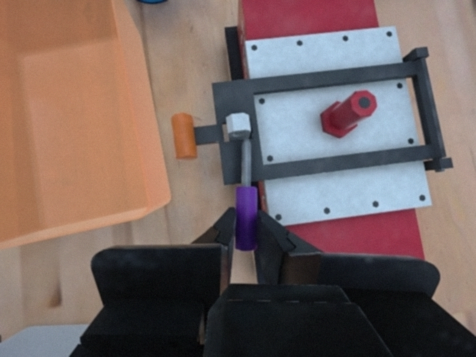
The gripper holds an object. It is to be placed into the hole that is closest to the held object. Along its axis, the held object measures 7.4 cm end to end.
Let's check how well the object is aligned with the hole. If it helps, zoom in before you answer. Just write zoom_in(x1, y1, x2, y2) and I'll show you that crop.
zoom_in(210, 100, 310, 200)
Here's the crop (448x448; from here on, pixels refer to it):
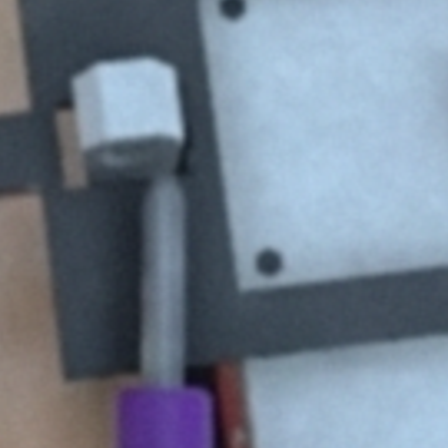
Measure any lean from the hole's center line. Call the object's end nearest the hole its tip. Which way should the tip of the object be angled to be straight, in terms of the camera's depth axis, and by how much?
Toward the camera, 5°
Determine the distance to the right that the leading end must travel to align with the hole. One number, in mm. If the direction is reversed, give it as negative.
-5
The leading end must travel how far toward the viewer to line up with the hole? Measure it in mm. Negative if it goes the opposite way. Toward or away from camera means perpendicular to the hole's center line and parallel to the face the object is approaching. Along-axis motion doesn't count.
-2
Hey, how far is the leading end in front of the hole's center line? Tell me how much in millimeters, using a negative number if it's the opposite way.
2
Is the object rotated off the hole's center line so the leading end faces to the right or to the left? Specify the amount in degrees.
8° right
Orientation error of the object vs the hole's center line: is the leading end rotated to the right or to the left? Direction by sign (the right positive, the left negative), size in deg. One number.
8
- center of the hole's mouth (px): [131, 155]
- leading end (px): [164, 176]
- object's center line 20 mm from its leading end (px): [163, 299]
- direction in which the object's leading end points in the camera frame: [0.01, -0.99, 0.13]
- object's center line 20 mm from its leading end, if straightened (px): [180, 300]
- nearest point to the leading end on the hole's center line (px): [135, 183]
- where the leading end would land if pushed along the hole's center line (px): [160, 147]
